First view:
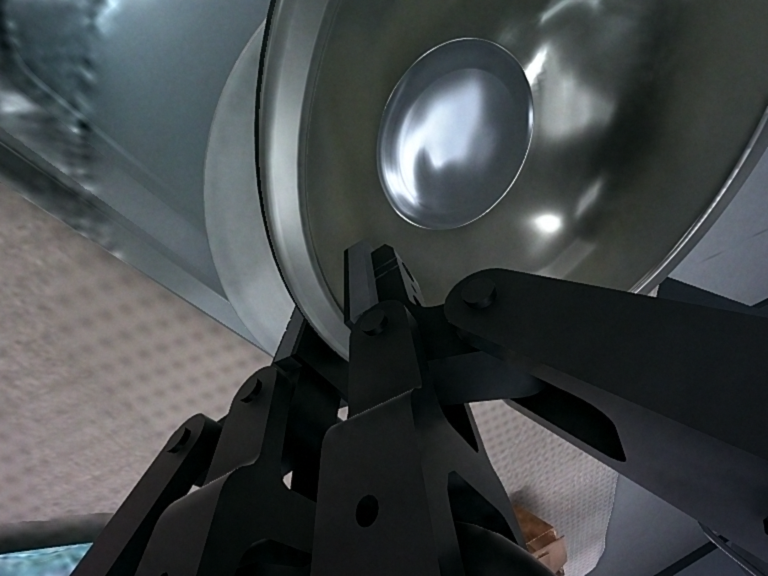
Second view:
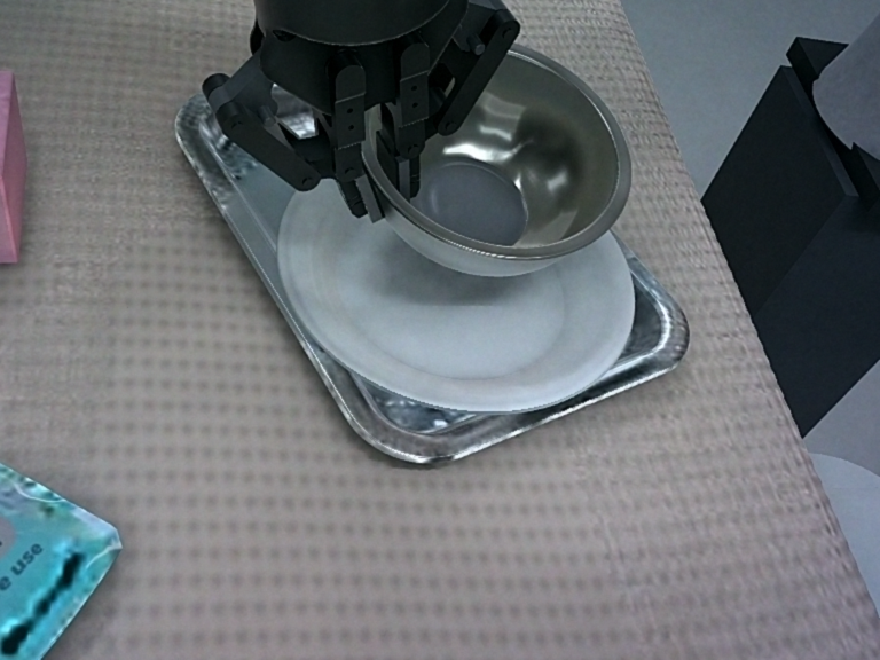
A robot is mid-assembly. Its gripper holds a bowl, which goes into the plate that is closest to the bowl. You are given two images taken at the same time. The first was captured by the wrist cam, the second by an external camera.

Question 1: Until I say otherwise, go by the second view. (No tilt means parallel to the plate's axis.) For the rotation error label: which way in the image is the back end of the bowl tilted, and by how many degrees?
Right, 3°

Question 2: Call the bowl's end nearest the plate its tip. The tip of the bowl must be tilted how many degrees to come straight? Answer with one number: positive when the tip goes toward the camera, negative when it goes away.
+8°

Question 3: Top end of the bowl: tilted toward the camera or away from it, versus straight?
Toward

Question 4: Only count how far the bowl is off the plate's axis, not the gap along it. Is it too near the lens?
No

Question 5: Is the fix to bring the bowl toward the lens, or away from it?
Toward the lens, 32.8 mm.
